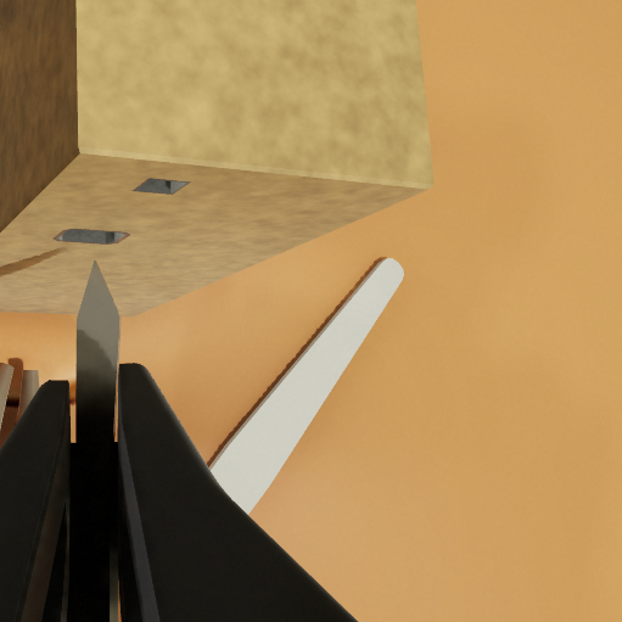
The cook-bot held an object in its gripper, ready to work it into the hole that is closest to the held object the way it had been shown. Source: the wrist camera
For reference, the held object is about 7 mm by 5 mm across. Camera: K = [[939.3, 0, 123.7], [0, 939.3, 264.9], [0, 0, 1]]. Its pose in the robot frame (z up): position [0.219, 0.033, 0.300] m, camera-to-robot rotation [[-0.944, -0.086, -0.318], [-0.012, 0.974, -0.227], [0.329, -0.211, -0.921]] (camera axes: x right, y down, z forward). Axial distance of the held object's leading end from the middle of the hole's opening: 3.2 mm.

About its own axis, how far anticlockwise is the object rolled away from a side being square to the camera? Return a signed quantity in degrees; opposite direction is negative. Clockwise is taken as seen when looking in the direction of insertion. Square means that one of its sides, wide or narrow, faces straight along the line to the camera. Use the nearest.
18
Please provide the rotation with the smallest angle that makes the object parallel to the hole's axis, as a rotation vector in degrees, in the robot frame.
[0, 0, 1]
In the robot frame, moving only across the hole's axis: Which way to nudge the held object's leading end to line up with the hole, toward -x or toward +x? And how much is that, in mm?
+x, 1 mm
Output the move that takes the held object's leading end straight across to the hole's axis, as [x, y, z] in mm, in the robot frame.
[0.5, 0.0, -0.1]
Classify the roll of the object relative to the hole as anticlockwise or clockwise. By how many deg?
anticlockwise, 38°
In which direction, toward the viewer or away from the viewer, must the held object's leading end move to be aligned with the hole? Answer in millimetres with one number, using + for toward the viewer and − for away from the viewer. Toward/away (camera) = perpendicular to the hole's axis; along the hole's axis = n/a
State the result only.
0
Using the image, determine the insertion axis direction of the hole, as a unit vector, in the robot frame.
[0.04, -1.00, 0.00]
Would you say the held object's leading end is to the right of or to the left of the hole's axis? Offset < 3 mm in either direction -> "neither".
neither
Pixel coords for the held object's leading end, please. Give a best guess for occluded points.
(96, 260)
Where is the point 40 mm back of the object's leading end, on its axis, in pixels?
(95, 574)
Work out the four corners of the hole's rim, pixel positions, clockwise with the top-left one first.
(55, 240), (69, 229), (128, 233), (111, 243)
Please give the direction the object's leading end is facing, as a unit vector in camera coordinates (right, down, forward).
[0.00, -0.97, 0.22]
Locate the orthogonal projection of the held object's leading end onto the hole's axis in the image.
(91, 260)
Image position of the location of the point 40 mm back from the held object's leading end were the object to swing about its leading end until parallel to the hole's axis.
(101, 573)
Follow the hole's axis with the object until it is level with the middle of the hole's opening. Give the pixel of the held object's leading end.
(95, 236)
